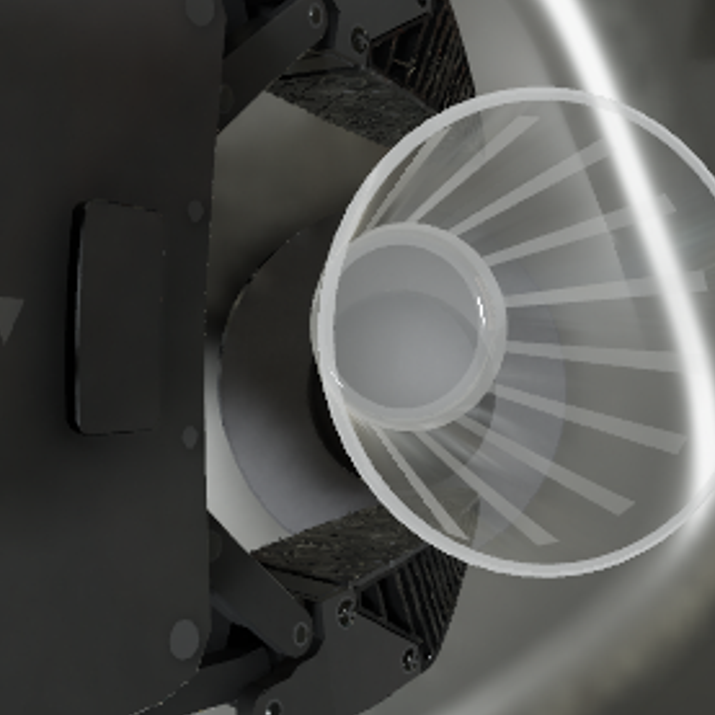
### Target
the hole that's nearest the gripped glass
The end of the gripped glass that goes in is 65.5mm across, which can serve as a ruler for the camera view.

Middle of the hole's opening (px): (404, 391)
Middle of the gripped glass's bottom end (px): (403, 326)
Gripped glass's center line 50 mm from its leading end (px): (445, 328)
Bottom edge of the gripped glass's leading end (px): (392, 418)
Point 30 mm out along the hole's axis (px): (432, 398)
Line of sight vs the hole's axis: 17°
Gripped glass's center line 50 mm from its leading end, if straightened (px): (453, 327)
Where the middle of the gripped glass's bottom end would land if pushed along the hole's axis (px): (401, 326)

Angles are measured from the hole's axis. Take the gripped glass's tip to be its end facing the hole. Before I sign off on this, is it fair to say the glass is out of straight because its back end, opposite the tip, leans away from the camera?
No

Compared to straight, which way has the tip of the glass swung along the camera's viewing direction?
Away from the camera
